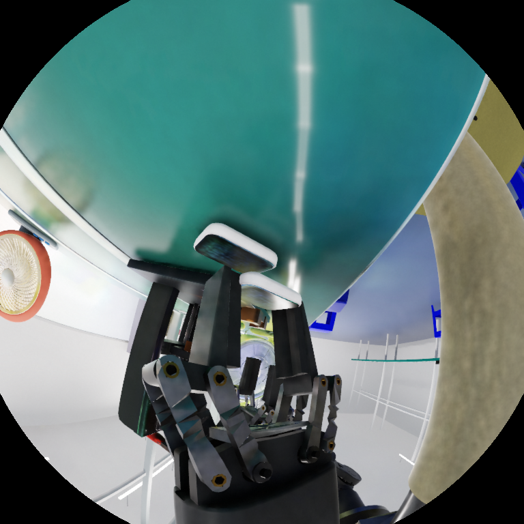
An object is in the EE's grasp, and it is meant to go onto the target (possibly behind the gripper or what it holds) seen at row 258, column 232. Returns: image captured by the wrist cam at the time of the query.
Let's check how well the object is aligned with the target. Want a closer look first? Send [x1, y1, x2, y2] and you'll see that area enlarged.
[140, 170, 340, 370]
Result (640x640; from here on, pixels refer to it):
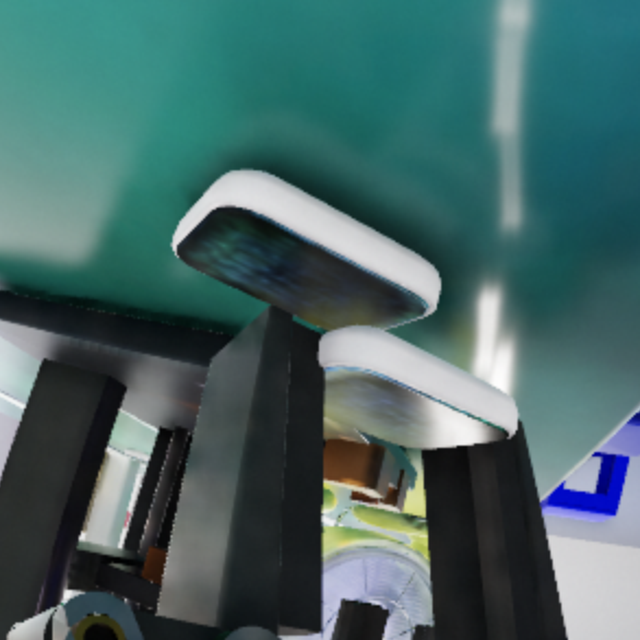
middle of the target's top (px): (297, 282)
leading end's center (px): (396, 368)
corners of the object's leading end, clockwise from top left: (278, 345), (366, 313), (514, 389), (418, 407)
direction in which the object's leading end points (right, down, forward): [0.17, -0.88, 0.45]
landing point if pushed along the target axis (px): (403, 341)
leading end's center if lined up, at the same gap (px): (287, 312)
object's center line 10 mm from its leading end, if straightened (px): (386, 412)
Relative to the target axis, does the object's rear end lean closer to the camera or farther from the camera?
closer
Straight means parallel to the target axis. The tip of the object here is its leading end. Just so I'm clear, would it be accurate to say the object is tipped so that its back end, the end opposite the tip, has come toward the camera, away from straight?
Yes
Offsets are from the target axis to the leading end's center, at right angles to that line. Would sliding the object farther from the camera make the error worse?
Yes
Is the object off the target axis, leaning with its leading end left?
yes
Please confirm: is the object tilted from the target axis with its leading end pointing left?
yes
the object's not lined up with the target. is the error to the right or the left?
to the right
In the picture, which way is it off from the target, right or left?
right
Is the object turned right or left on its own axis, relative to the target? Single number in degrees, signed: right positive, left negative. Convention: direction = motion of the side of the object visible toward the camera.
+5
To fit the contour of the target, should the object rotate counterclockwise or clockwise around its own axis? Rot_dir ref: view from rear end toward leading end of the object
counterclockwise
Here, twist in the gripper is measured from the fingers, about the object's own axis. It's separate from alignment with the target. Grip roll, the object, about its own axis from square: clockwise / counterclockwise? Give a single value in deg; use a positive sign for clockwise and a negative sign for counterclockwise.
0
